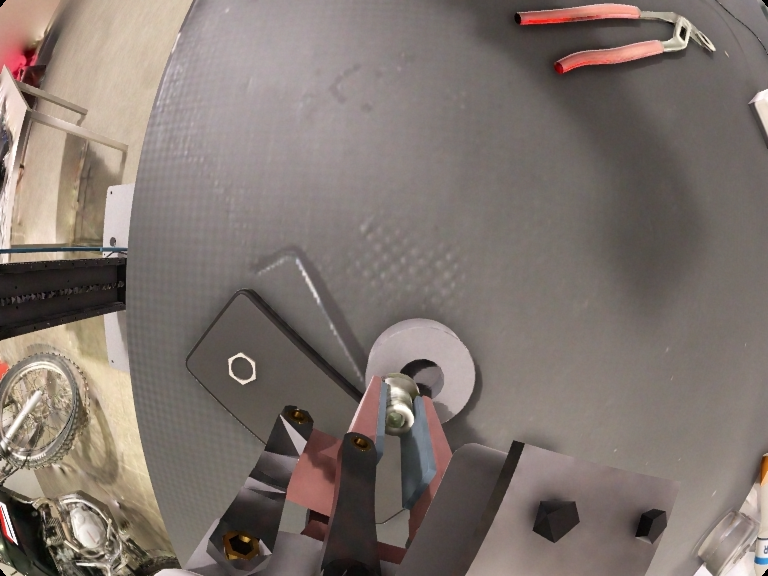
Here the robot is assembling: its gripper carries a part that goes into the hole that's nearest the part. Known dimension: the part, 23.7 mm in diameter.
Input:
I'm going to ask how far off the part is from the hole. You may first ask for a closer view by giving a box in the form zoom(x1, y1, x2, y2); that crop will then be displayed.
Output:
zoom(310, 280, 490, 460)
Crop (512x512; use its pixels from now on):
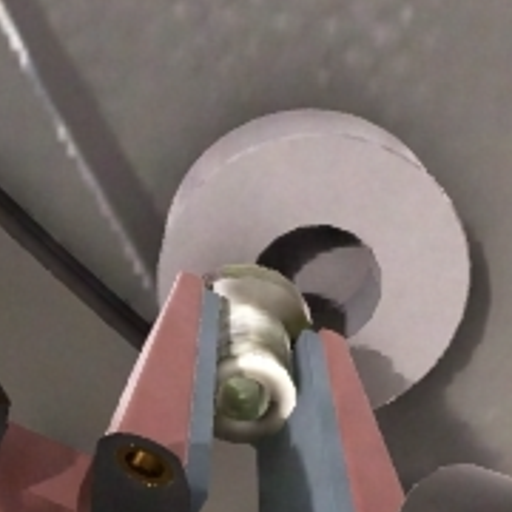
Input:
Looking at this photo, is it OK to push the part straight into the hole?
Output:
Not yet. Move the part 1.41 cm right and 0.17 cm to the near side. Then push it straight in.
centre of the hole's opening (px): (316, 287)
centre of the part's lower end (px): (242, 325)
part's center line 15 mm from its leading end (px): (243, 363)
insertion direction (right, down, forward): [0.02, -0.10, 1.00]
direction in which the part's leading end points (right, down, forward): [0.03, -0.10, 0.99]
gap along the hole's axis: 0.89 cm
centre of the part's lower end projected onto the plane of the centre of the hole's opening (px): (242, 306)
